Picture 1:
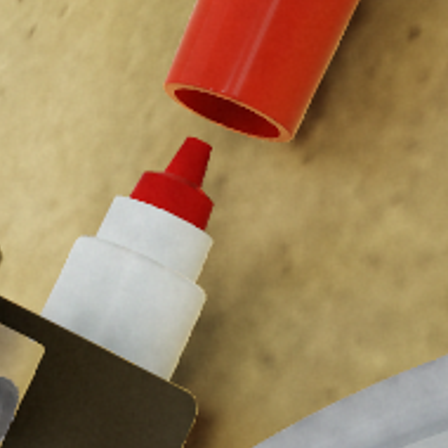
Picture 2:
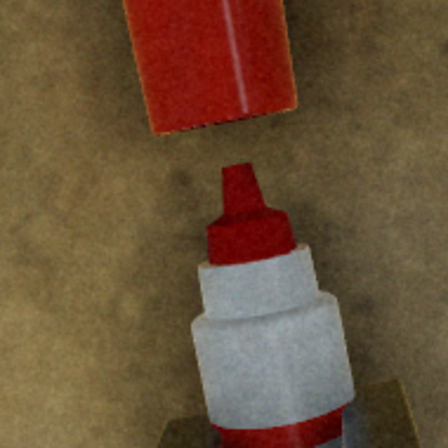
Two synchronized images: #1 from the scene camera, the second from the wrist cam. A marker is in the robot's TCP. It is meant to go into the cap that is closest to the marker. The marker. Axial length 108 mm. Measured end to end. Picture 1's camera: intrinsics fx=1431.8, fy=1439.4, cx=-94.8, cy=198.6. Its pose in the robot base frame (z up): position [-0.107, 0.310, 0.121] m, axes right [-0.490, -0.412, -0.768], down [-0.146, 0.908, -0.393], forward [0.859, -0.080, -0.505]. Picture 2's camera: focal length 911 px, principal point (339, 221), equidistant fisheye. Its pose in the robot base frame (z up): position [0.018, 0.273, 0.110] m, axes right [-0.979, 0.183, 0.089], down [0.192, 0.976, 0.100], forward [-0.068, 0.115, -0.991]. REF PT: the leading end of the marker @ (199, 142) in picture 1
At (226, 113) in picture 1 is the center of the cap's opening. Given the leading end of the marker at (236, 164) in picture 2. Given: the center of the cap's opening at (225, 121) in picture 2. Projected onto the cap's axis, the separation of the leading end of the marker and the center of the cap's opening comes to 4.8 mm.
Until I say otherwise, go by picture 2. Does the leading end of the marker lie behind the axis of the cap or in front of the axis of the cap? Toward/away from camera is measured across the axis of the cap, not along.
in front
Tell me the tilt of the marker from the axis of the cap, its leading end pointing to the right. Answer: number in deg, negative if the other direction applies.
+0.7
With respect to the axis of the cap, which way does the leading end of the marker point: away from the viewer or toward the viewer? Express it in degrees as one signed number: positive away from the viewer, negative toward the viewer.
+1.0
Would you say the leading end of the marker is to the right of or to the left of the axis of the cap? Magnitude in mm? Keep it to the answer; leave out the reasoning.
0.3 mm right
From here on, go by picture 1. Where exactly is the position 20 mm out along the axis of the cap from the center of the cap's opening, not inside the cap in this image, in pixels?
(159, 267)
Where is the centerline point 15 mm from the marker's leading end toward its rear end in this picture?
(146, 258)
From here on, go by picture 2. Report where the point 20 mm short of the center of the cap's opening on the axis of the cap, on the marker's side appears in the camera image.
(260, 297)
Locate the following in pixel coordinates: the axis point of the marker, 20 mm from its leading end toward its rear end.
(270, 343)
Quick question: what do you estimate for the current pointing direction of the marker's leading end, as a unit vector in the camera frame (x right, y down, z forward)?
[-0.17, -0.98, -0.09]
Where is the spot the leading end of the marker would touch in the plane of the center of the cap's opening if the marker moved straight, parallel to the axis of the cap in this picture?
(227, 121)
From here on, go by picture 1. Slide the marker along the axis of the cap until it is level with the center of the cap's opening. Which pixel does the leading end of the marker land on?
(215, 105)
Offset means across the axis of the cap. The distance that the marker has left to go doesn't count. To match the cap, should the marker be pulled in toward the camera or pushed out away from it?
Pushed out
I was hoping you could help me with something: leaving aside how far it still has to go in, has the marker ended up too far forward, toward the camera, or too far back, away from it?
forward
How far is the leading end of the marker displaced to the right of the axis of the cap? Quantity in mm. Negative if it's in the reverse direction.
-1.5
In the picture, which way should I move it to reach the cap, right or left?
right
